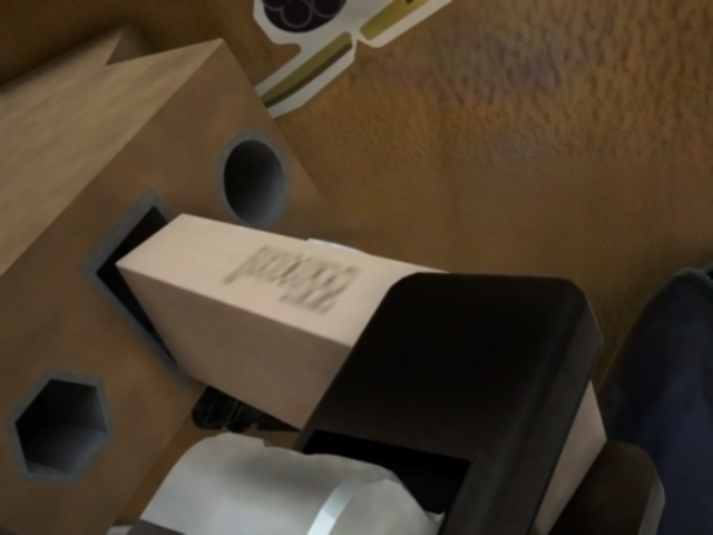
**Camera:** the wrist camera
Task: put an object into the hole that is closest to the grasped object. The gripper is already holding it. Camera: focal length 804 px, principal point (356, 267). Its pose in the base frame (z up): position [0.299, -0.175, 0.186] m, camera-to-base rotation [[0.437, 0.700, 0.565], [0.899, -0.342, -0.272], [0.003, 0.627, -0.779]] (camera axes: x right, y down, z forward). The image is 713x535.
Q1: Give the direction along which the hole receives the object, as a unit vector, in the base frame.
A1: [0.00, -0.87, -0.50]
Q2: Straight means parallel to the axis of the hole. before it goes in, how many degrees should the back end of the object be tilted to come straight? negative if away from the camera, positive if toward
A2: -7.2°
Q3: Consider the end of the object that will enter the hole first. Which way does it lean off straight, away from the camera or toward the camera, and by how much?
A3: Away from the camera, 7.2°
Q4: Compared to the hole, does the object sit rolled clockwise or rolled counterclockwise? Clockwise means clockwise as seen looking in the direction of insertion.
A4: Clockwise
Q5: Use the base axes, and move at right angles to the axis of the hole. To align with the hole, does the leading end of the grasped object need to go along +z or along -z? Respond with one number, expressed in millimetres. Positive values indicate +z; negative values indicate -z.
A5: 0.1
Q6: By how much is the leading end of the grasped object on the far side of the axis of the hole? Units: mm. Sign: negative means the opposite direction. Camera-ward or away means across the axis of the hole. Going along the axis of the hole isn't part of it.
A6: 0.5
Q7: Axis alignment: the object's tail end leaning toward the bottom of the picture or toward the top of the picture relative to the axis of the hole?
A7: Down
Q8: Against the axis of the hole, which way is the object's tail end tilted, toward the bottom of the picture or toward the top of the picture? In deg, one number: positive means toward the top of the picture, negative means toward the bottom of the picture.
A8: -9.1
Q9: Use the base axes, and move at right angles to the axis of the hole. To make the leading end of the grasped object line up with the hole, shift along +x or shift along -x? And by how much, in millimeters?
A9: 0.6 mm -x
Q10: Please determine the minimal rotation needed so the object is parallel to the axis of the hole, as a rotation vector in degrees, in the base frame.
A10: [-12, 0, 0]
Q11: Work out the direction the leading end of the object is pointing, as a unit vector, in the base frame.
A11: [-0.01, -0.75, -0.66]
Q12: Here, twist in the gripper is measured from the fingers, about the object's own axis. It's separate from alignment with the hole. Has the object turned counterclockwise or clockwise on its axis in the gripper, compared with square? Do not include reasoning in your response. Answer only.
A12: Clockwise
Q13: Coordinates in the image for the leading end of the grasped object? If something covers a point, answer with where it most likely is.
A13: (182, 294)
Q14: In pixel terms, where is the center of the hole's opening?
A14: (169, 291)
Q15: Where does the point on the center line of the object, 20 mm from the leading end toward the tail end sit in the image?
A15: (250, 318)
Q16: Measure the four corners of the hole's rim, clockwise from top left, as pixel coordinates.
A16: (153, 204), (233, 306), (185, 374), (94, 273)
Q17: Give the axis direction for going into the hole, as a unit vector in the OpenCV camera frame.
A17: [-0.78, -0.01, 0.62]
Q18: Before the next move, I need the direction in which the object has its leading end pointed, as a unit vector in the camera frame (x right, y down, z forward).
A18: [-0.68, -0.16, 0.71]
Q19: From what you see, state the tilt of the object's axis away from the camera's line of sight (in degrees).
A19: 33.3
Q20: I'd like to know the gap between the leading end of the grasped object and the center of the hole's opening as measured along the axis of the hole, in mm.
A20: 2.7
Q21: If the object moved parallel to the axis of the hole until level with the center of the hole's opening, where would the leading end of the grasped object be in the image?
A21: (172, 293)
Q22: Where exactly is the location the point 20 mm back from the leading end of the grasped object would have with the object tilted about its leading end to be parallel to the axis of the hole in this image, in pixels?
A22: (265, 298)
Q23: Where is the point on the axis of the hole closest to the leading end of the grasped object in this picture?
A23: (180, 291)
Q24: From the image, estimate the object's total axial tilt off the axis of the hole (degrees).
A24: 11.6
